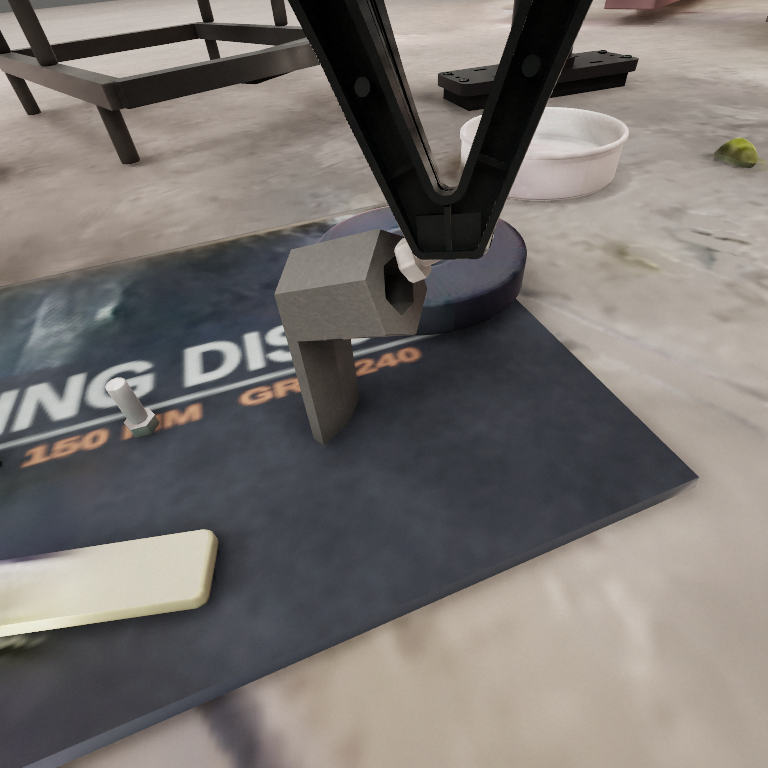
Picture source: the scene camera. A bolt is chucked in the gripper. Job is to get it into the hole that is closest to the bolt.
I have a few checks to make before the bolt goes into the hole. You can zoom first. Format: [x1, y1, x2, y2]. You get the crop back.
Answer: [290, 150, 490, 350]
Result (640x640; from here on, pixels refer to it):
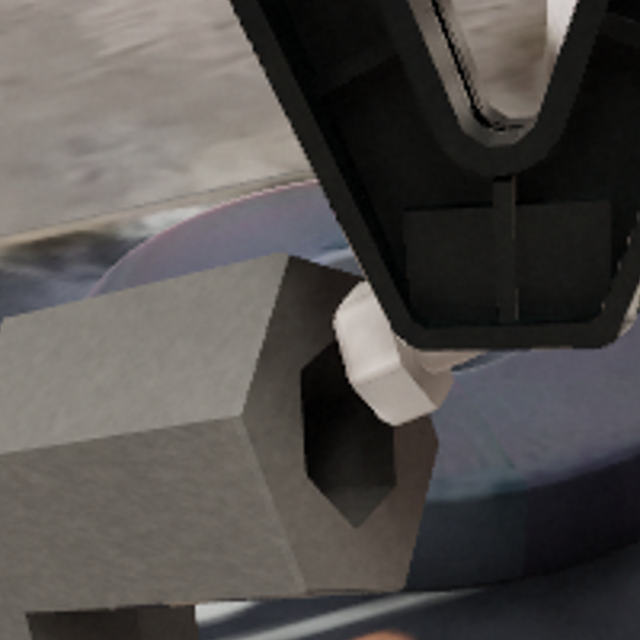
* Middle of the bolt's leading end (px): (366, 360)
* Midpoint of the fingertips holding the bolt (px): (530, 286)
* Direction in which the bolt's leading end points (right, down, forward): [-0.84, 0.24, 0.49]

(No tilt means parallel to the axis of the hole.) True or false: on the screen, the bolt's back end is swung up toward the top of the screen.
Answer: True

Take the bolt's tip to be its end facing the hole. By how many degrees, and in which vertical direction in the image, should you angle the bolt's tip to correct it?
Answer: 12° up

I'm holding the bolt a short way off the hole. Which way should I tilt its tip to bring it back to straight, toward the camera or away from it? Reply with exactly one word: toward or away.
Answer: away

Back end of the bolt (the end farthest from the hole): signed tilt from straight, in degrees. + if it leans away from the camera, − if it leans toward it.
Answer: 8°

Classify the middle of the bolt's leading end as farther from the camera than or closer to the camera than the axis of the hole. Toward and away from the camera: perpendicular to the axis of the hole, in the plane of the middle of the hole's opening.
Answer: Closer

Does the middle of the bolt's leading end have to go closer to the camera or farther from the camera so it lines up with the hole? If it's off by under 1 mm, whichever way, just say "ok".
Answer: Farther
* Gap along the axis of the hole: 3.9 mm

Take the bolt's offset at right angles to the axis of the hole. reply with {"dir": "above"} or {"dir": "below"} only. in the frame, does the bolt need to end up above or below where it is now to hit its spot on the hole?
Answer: {"dir": "below"}
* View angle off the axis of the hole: 58°
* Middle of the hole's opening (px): (350, 431)
